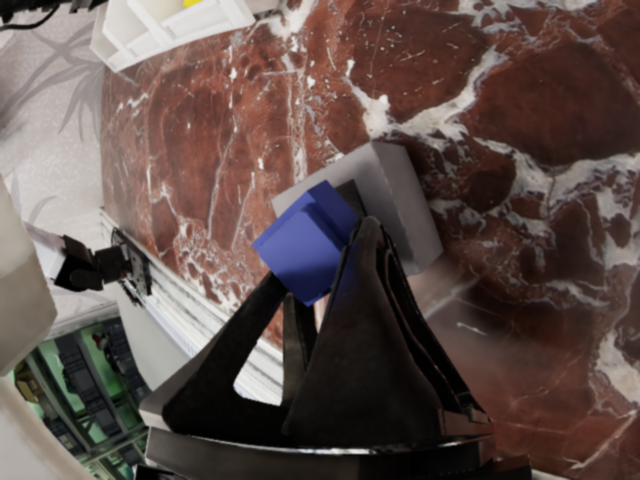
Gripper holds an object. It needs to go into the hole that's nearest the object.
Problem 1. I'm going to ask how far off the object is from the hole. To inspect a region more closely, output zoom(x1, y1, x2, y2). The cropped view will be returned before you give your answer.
zoom(220, 150, 420, 350)
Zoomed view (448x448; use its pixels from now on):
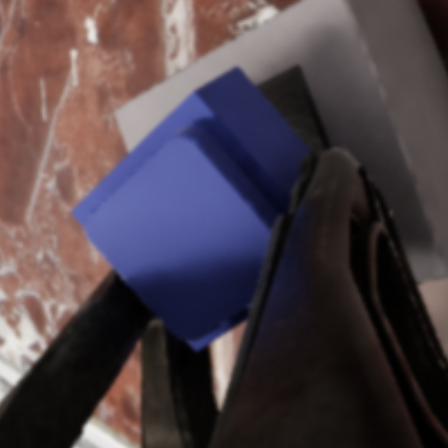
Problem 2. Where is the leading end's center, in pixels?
(235, 189)
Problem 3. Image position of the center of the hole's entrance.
(259, 187)
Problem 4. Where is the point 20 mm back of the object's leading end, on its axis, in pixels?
(193, 236)
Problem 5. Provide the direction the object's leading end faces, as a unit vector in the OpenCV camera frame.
[0.34, -0.37, 0.86]
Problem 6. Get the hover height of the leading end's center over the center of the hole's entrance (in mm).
10.7 mm
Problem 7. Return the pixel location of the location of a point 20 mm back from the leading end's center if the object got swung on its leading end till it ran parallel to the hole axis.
(158, 215)
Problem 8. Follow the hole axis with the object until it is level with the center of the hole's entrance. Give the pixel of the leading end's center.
(268, 178)
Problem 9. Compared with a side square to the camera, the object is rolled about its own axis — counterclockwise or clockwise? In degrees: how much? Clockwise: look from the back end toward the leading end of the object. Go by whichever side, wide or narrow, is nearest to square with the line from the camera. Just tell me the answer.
Clockwise, 8°
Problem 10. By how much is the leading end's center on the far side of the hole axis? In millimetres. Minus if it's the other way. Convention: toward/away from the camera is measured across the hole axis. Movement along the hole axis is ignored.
-2.8
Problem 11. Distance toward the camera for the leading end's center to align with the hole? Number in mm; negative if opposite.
-2.8
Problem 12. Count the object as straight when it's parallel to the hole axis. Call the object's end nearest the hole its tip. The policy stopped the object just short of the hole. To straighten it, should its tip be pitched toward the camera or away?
Its tip should be pitched toward the camera.
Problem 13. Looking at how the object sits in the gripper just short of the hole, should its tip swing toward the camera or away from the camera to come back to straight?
Its tip should swing 14° toward the camera.
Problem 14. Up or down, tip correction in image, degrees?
Down 14°
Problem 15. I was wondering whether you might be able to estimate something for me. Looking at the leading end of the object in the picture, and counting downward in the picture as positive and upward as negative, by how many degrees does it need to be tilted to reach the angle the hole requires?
+14°
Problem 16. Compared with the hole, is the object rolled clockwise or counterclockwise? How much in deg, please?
Counterclockwise, 15°
